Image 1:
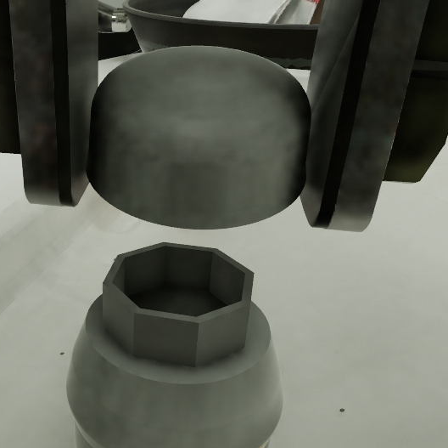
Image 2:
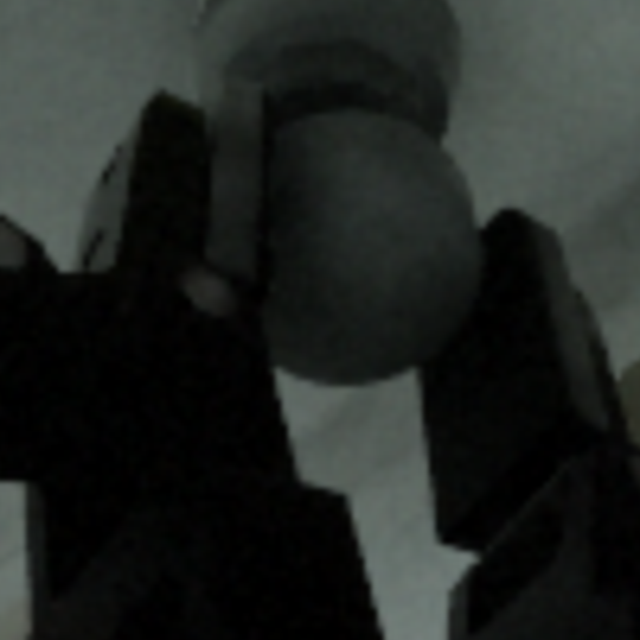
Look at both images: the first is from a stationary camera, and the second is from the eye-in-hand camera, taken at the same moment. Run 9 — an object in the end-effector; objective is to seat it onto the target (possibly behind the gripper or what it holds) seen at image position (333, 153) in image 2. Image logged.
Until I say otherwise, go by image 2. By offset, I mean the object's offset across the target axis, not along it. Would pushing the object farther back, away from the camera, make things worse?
No
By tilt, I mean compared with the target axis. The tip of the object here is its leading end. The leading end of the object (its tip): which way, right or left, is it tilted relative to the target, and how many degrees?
Left, 6°
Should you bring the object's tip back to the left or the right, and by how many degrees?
The right, 6°
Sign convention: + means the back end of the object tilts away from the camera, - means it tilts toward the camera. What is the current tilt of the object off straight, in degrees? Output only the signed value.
-10
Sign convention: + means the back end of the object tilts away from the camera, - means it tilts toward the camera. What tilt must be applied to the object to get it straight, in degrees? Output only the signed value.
+10
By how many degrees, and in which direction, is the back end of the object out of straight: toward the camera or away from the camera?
10°, toward the camera
